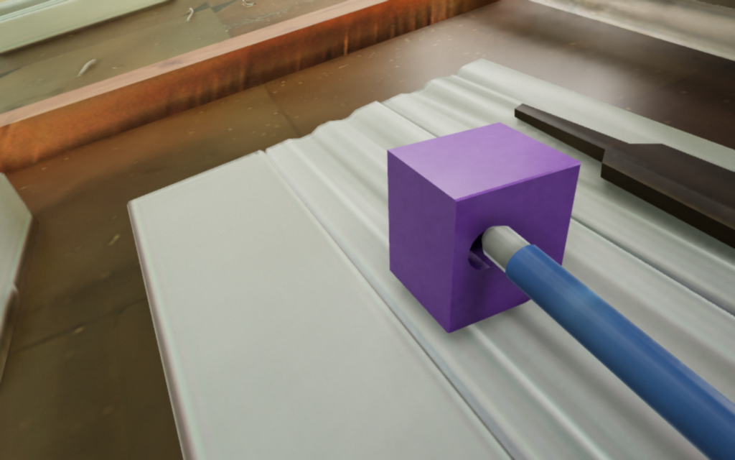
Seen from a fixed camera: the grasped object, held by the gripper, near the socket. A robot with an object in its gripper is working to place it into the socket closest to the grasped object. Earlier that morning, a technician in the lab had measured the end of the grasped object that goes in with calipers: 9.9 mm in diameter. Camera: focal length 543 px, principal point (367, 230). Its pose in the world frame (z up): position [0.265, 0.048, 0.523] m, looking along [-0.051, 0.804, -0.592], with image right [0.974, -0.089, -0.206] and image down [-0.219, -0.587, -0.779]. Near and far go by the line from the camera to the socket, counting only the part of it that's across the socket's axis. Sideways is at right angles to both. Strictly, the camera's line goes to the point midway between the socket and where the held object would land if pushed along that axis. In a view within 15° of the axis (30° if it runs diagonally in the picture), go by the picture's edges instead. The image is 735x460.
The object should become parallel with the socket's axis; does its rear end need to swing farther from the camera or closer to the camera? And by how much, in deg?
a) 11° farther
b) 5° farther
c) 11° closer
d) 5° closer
d
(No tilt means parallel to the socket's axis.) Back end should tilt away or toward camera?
toward
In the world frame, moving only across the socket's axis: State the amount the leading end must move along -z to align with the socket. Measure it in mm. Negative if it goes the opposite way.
6
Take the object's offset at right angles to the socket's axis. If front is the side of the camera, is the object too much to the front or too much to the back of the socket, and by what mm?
Too much to the front, 6 mm.
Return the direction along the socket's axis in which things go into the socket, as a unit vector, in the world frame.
[-0.37, 0.93, 0.00]
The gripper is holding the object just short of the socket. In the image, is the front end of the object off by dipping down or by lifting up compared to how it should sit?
up
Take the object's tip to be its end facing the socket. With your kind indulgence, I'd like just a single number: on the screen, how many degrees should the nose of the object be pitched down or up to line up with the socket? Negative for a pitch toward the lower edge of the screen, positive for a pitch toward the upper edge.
-2°
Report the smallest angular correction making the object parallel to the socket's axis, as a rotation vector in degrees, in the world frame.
[-5, -2, -1]
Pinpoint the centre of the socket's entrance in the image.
(488, 249)
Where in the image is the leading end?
(489, 234)
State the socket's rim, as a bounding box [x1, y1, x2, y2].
[468, 227, 508, 269]
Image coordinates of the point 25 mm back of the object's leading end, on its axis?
(562, 296)
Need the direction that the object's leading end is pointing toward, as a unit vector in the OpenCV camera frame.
[-0.47, -0.53, 0.70]
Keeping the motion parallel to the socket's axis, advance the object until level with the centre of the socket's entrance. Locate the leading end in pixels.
(484, 230)
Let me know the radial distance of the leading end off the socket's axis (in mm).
6
